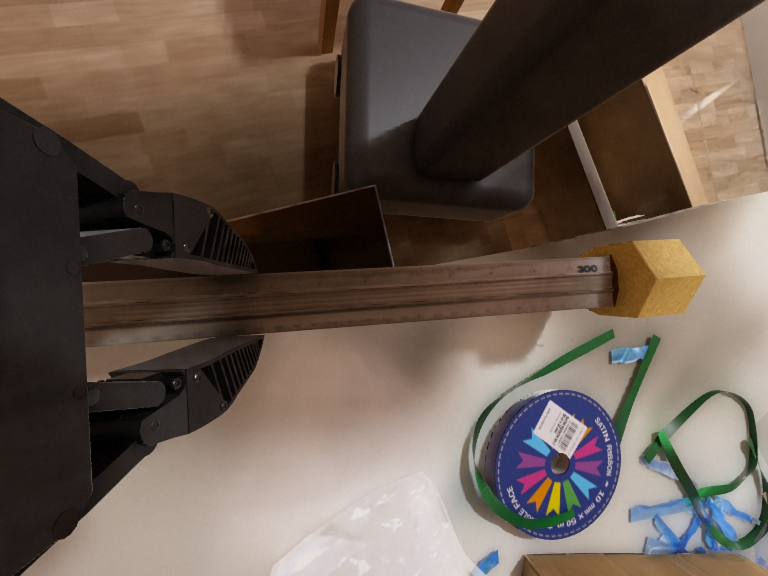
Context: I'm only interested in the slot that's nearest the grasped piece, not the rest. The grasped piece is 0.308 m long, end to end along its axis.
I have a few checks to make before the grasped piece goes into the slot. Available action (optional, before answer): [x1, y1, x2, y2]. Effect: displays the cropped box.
[460, 170, 720, 430]
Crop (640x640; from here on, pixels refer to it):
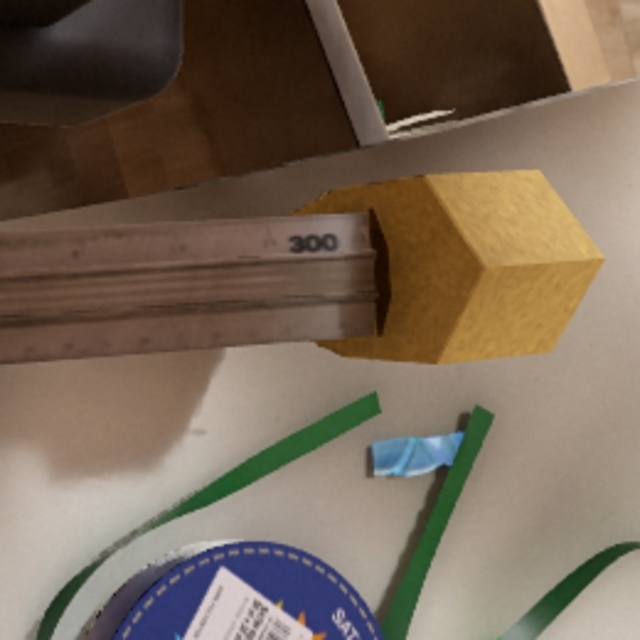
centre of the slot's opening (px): [381, 271]
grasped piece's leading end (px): [372, 274]
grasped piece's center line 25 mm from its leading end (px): [285, 279]
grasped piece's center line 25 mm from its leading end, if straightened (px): [290, 280]
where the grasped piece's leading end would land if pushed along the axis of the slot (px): [382, 273]

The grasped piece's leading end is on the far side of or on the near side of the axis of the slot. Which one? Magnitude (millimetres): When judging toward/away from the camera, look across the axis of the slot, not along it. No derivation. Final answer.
near side, 0.4 mm

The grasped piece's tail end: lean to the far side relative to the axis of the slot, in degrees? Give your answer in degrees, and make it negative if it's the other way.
4

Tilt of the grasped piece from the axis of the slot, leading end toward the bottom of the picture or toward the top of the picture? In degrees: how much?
down, 1°
